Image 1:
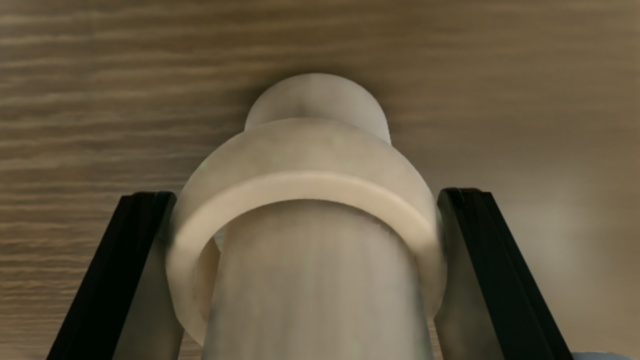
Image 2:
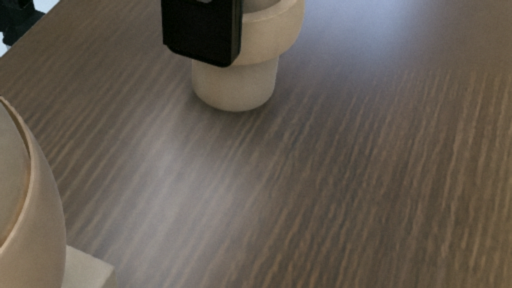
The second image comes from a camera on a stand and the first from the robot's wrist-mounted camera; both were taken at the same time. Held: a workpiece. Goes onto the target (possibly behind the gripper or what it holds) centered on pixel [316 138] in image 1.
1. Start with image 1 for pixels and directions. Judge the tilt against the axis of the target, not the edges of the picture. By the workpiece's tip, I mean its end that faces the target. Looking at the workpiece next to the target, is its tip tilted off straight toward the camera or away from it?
Its tip is tilted off away from the camera.
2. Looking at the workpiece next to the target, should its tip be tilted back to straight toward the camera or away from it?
Its tip should be tilted back toward the camera.
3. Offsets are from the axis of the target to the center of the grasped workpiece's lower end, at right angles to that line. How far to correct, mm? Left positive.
-1.7 mm
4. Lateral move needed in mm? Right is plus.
1.7 mm
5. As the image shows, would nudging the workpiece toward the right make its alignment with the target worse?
No
